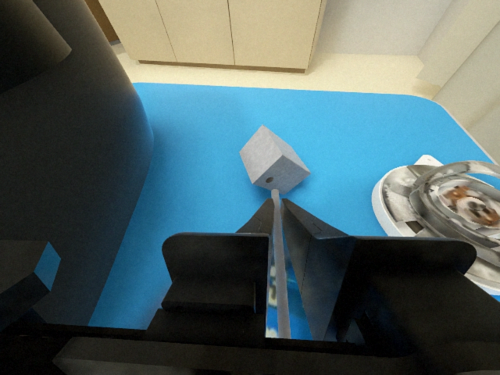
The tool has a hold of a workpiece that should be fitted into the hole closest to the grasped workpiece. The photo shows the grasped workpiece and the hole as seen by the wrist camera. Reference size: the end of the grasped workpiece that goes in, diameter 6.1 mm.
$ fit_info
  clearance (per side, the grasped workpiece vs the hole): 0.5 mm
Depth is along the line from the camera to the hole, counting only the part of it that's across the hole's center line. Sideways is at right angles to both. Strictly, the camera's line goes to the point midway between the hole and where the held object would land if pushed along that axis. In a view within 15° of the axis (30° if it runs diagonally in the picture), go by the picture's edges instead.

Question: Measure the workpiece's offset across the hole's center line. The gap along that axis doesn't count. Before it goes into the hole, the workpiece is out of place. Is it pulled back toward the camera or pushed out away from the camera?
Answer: Pushed out
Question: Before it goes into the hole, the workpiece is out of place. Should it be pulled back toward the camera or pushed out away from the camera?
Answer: Pulled back
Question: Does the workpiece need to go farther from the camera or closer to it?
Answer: Closer to the camera, by 4.2 mm.
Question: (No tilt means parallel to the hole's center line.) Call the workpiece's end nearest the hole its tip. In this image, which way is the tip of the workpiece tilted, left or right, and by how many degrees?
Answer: Right, 19 degrees
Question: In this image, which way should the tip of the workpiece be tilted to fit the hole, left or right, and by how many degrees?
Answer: Left, 19 degrees
